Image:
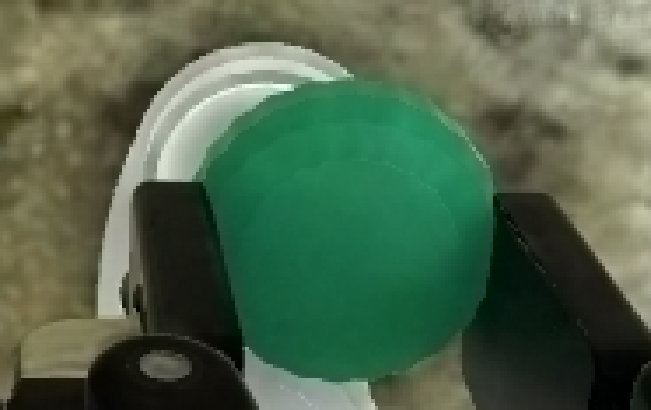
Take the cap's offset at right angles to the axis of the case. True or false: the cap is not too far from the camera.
False
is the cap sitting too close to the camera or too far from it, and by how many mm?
too far from the camera, 2 mm
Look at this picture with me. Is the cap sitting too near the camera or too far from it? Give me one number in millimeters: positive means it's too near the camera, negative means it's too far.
-2 mm
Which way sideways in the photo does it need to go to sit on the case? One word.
left
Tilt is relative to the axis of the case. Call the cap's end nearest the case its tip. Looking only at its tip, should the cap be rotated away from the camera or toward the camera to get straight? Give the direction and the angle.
Away from the camera, 6.5°
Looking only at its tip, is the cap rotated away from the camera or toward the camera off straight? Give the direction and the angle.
Toward the camera, 6.5°
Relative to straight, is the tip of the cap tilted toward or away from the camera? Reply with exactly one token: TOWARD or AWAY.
TOWARD
